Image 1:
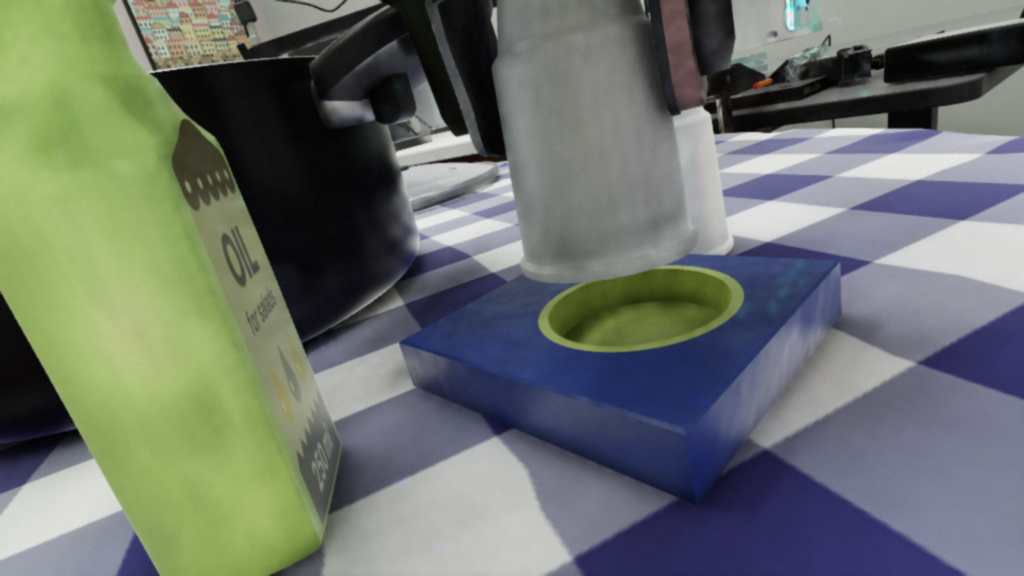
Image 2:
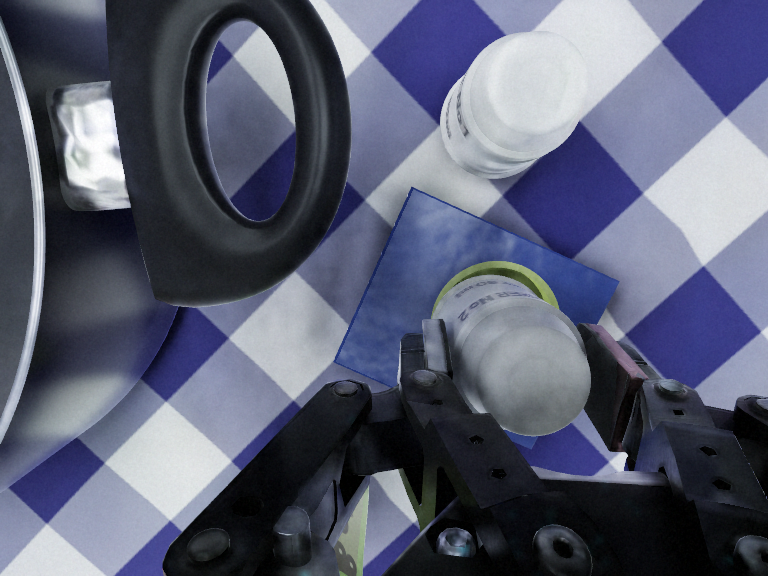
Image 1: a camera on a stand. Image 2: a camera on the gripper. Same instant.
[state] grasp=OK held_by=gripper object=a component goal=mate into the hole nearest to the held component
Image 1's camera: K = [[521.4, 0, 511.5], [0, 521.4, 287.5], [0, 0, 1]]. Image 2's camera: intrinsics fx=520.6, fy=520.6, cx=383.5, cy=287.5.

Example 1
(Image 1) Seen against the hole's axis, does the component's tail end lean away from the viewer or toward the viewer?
Away
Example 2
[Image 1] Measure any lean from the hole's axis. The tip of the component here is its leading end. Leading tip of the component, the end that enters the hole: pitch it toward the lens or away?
Away
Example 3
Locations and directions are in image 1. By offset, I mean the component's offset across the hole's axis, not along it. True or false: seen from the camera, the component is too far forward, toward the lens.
False
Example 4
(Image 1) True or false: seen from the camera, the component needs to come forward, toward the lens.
True
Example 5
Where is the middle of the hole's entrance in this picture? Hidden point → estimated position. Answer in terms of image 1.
(635, 302)
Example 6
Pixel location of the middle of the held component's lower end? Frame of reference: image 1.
(607, 253)
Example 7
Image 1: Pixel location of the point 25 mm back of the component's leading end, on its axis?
(590, 157)
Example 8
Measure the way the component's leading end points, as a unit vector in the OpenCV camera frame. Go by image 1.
[0.21, 0.94, 0.28]
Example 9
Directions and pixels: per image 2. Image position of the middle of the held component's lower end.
(489, 334)
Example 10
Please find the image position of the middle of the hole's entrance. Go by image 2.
(495, 325)
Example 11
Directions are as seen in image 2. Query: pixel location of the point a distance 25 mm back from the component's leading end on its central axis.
(501, 347)
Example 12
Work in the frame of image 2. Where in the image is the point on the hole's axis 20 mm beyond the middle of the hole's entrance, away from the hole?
(505, 337)
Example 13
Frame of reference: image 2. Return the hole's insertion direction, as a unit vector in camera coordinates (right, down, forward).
[0.03, -0.15, 0.99]
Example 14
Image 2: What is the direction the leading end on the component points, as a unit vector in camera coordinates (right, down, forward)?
[0.03, -0.09, 1.00]
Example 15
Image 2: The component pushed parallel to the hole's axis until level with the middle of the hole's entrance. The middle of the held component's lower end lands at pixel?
(483, 325)
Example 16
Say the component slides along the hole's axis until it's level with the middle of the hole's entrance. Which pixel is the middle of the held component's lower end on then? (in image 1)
(616, 304)
